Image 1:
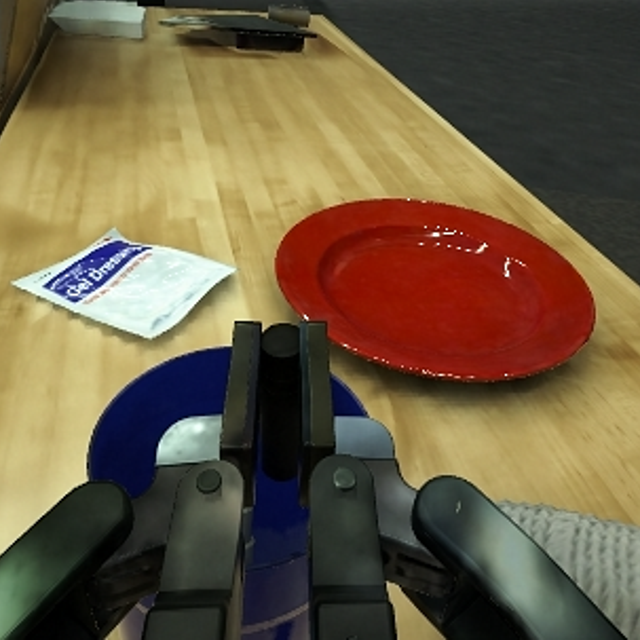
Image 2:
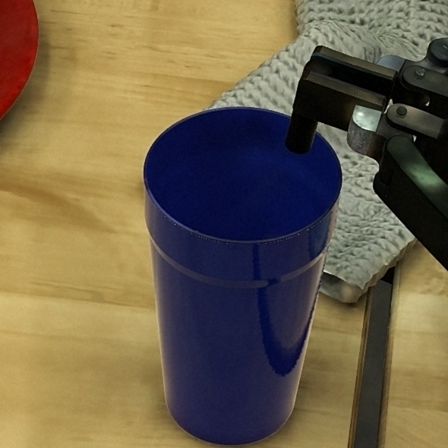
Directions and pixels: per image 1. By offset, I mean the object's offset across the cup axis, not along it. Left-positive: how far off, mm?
-13.6 mm
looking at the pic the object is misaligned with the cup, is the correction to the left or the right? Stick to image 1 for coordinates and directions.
to the left
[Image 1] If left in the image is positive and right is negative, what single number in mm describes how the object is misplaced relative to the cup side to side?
-13.6 mm
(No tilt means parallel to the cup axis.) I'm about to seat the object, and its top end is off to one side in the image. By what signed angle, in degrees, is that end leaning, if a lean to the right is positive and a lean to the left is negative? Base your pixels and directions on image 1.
-3.3°
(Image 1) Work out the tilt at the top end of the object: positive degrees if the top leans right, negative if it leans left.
-3.3°
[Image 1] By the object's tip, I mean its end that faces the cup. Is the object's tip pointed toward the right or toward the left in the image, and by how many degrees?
Toward the right, 3.3°
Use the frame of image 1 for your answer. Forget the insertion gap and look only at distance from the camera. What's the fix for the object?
Move it away from the camera.
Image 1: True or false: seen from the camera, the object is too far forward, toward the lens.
True
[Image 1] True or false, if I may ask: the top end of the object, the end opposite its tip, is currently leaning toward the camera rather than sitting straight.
True
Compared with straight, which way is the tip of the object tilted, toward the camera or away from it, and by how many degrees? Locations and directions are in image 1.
Away from the camera, 8.5°
